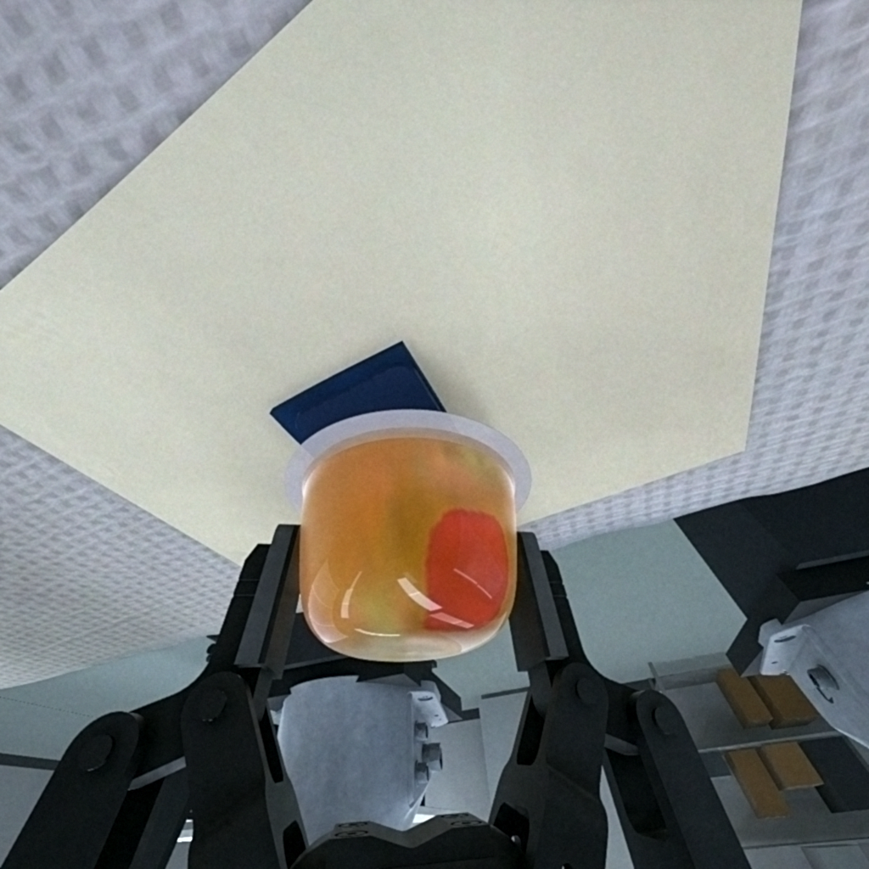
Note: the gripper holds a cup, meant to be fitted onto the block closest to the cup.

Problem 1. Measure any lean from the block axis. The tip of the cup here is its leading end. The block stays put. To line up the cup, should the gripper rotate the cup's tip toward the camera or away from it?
Rotate the tip 8° away from the camera.

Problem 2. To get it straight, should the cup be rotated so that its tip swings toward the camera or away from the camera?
Away from the camera

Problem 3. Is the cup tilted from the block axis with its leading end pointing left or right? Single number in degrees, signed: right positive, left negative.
0
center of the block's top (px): (385, 443)
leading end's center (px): (408, 499)
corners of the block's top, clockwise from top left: (285, 421), (406, 359), (471, 462), (369, 503)
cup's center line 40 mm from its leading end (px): (407, 618)
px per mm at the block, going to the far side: 1.7
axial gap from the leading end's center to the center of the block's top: 32.9 mm
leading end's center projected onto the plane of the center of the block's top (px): (408, 442)
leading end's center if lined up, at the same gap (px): (379, 500)
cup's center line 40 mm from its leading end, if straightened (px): (407, 610)
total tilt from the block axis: 8°
